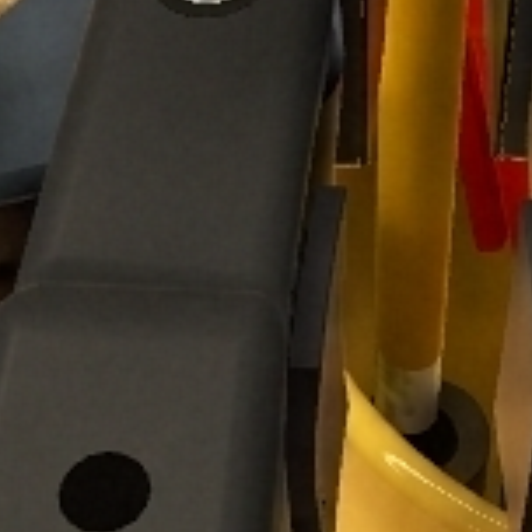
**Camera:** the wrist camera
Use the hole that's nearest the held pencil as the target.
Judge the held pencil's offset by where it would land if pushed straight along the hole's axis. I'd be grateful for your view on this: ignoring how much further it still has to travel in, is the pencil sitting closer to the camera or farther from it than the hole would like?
farther
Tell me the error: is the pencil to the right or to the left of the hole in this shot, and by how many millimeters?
To the left, 2.3 millimeters
